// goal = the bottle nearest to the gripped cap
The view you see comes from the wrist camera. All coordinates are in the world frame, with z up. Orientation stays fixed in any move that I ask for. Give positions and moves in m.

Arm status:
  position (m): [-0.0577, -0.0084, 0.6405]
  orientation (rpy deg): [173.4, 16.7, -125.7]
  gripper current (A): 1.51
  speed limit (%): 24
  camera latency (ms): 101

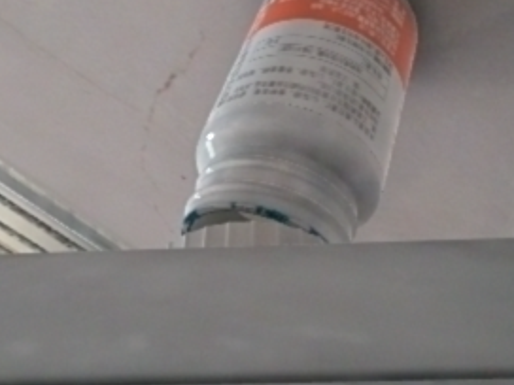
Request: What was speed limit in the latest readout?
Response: 24%
